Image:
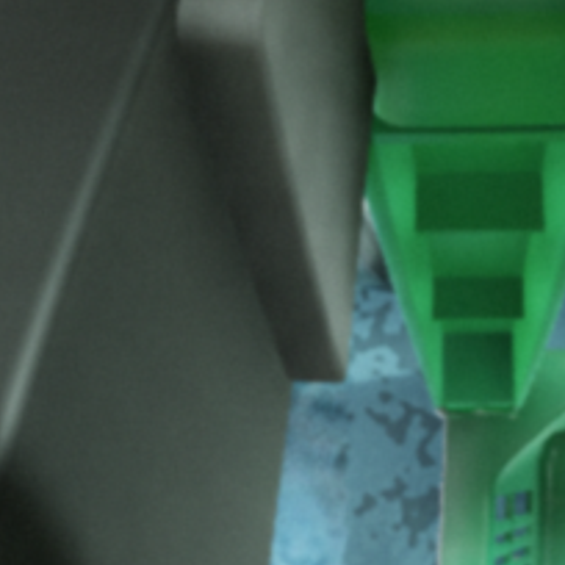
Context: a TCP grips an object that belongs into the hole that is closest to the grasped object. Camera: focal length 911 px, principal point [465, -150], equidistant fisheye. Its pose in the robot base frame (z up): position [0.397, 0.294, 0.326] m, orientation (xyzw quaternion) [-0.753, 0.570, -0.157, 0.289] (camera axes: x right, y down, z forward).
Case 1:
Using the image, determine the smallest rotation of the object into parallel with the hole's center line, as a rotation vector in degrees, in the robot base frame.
[-3, -5, 0]

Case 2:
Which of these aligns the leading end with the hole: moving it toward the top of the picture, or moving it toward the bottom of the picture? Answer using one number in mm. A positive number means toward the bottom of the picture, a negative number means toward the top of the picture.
0.1

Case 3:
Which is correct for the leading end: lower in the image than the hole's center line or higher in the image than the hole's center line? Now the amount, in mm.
Higher, 0.1 mm

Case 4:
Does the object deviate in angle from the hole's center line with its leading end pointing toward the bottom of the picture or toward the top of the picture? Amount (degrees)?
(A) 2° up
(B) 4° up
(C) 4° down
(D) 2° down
C

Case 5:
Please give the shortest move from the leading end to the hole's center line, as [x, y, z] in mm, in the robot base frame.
[-0.1, -0.1, 0.0]

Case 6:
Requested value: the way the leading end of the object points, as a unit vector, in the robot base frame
[-0.09, 0.06, -0.99]
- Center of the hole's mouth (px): [478, 378]
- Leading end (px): [477, 377]
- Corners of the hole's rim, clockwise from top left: [445, 344], [514, 346], [512, 412], [442, 410]
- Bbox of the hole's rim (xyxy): [442, 344, 514, 412]
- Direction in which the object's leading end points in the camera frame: [0.01, 0.67, 0.74]
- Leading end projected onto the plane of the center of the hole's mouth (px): [478, 378]
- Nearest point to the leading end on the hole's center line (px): [478, 378]
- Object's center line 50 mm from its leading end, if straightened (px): [458, 358]
